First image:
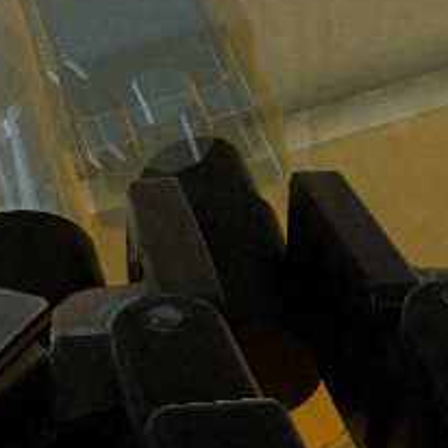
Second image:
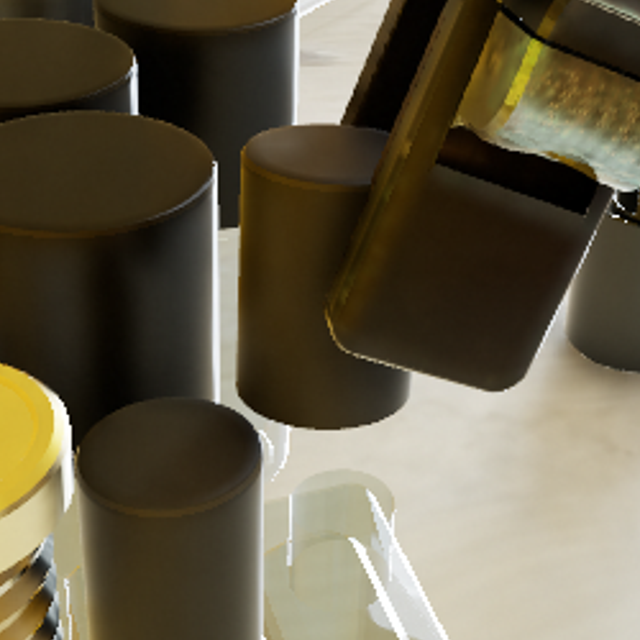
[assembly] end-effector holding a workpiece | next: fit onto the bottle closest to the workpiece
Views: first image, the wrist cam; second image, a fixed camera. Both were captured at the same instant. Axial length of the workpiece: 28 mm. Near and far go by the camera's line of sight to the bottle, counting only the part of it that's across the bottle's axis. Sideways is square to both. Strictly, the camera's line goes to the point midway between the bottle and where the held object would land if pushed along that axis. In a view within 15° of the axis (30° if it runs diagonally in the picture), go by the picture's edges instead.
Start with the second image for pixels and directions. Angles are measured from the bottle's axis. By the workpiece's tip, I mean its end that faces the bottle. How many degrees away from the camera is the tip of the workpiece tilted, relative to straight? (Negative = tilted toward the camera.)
-6.7°
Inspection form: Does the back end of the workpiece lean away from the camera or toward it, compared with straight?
The back end leans 6.7° away from the camera.
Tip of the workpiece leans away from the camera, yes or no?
No
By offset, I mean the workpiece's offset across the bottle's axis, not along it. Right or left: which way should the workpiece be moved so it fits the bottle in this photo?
right
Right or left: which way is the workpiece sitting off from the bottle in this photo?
left
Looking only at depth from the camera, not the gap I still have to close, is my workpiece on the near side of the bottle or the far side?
It's on the near side.
